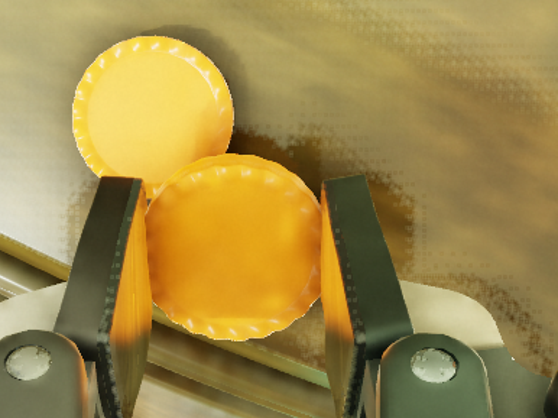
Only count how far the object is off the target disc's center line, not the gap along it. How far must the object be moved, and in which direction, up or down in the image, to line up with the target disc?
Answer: 20.3 mm up

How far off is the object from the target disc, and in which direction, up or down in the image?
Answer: 20.3 mm down

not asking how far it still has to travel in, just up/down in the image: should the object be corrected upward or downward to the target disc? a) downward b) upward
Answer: b

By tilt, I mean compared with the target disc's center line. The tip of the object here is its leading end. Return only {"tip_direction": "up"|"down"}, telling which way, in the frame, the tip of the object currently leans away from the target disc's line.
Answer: {"tip_direction": "up"}

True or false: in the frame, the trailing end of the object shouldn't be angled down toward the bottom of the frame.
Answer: True

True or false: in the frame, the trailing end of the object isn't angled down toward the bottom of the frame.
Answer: False

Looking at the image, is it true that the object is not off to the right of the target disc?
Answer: No

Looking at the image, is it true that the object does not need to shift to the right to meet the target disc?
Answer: Yes

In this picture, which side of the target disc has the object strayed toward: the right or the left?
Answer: It has strayed toward the right.
